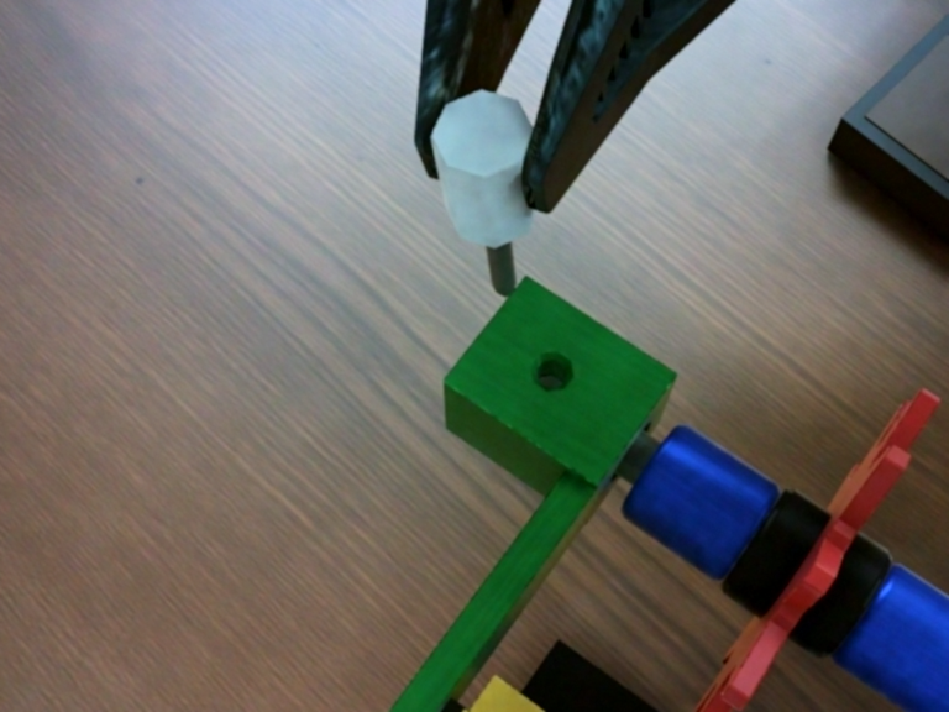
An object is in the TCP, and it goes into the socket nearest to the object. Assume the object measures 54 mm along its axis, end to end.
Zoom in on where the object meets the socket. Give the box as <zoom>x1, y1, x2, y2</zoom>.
<zoom>340, 160, 580, 400</zoom>
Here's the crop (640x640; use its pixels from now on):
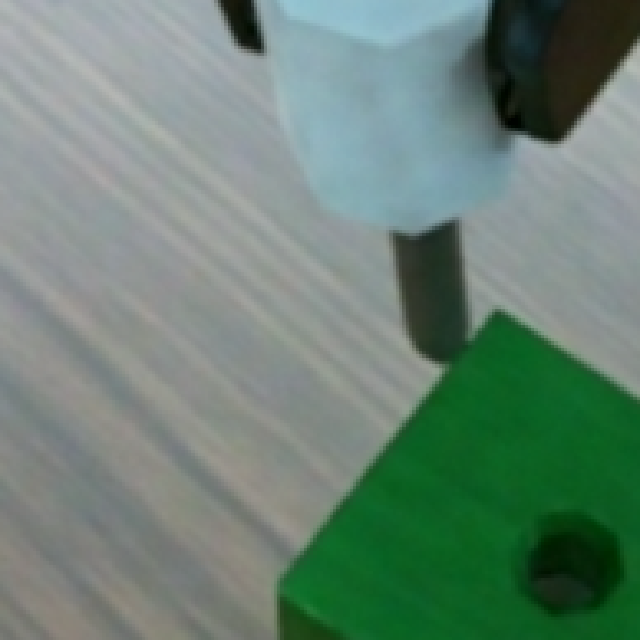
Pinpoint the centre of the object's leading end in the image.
[443, 355]
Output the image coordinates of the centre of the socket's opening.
[566, 562]
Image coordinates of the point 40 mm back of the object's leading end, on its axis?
[399, 58]
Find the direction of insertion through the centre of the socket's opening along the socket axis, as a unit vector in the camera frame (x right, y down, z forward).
[0.00, 0.38, 0.93]
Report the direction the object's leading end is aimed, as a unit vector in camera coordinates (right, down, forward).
[0.08, 0.39, 0.92]
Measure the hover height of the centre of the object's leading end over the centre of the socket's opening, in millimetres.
20 mm
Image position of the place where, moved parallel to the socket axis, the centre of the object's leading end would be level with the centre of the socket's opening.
[437, 469]
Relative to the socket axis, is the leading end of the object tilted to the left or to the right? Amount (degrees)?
Right, 5°
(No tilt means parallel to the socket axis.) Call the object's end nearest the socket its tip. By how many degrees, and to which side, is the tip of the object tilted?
5° to the right
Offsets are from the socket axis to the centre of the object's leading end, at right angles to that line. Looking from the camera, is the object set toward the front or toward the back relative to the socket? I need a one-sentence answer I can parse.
It is set toward the back.
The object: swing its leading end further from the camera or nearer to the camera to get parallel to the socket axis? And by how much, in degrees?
0°
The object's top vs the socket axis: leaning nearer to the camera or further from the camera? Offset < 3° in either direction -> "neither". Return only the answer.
neither
